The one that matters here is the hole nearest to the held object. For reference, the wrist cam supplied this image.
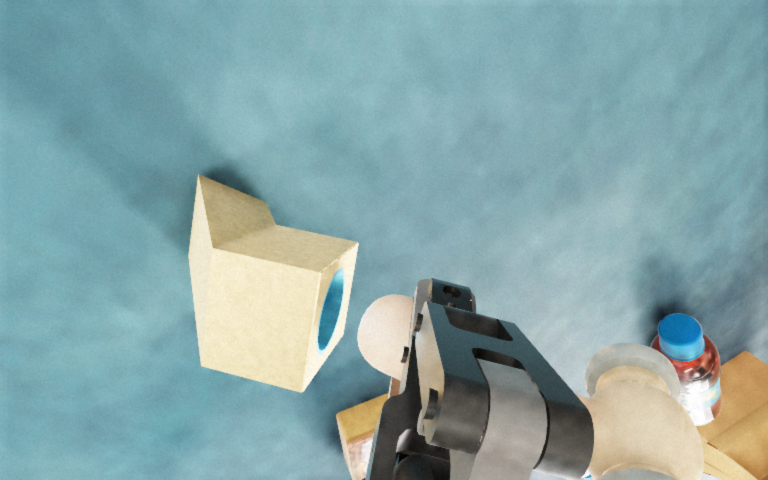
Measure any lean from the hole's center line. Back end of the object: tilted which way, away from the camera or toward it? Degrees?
Toward the camera, 3°

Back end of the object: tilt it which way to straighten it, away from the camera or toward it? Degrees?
Away from the camera, 3°

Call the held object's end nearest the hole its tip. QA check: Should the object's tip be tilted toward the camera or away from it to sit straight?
The tip should be tilted 3° toward the camera.

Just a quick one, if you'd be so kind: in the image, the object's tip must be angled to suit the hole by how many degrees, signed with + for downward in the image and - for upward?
+10°
